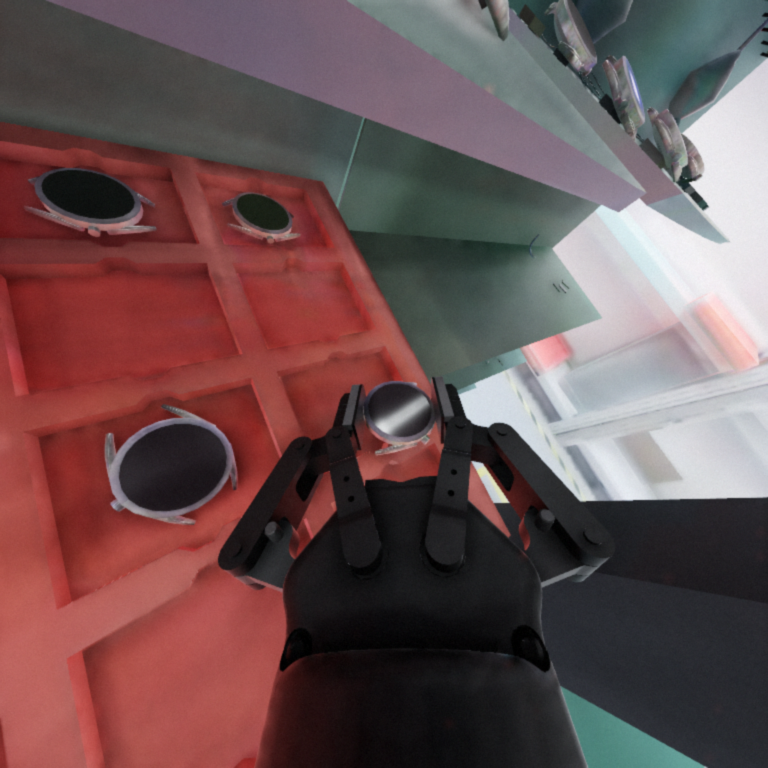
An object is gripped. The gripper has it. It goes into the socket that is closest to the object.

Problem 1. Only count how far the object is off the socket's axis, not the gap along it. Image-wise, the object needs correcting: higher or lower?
Higher

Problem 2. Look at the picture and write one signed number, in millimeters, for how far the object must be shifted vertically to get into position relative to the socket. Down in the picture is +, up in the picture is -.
-16.4 mm

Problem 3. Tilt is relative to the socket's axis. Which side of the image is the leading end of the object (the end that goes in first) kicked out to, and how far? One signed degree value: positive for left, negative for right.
-20°

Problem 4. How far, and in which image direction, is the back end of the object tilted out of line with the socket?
20° to the left

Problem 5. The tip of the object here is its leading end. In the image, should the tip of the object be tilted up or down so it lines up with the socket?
up

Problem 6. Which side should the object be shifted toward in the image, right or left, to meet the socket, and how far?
Left, 20.4 mm
